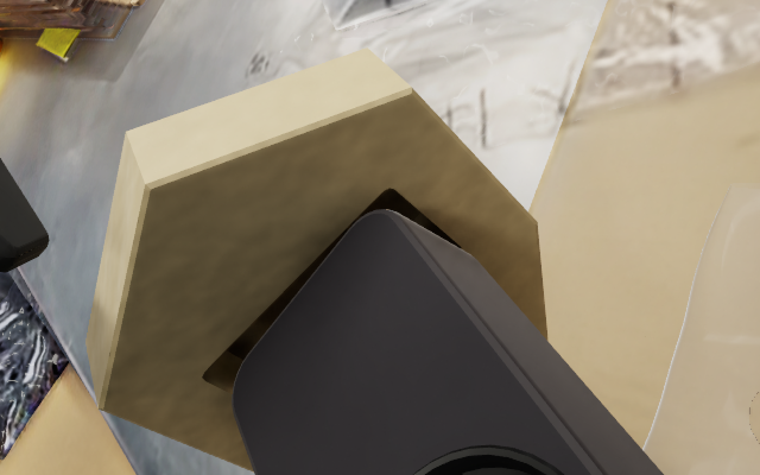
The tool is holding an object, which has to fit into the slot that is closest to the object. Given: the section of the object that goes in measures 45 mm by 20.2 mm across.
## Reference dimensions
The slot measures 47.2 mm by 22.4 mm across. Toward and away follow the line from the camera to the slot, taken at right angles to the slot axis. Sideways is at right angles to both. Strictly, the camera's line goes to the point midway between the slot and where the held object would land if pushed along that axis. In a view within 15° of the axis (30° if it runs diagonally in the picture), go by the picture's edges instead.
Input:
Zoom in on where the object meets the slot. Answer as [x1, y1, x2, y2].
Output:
[130, 30, 560, 460]
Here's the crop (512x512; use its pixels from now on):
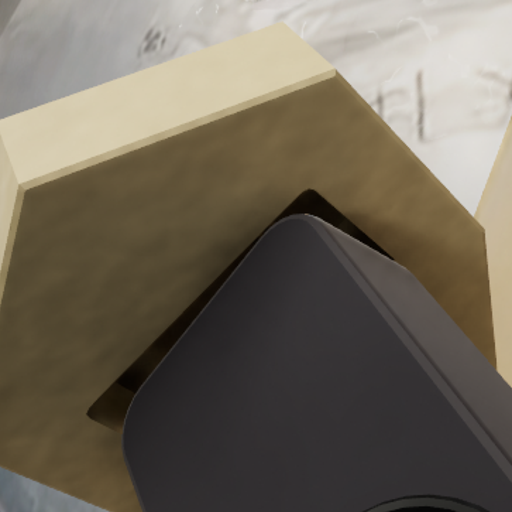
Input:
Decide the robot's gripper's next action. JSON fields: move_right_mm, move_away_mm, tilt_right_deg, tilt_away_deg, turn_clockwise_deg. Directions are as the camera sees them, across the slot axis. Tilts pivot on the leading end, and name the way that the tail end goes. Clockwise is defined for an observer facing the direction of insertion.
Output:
{"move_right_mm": -0.9, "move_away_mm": 0.5, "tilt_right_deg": 1, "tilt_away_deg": 1, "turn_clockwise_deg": 8}
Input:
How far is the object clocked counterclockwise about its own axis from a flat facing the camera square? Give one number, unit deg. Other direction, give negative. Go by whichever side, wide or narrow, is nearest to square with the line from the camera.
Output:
27
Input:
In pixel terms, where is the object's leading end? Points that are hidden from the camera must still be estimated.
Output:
[247, 331]
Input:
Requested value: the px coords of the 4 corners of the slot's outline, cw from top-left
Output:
[310, 183], [394, 259], [184, 466], [80, 415]
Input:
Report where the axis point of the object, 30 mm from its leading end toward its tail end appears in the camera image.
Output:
[329, 475]
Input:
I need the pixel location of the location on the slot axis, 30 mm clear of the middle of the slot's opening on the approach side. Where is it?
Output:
[328, 478]
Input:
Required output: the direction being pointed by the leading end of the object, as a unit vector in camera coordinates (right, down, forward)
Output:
[-0.38, -0.53, 0.76]
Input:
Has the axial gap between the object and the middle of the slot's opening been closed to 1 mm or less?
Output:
Yes
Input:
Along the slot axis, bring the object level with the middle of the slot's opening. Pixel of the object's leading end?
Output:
[246, 329]
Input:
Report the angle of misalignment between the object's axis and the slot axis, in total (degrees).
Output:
1°
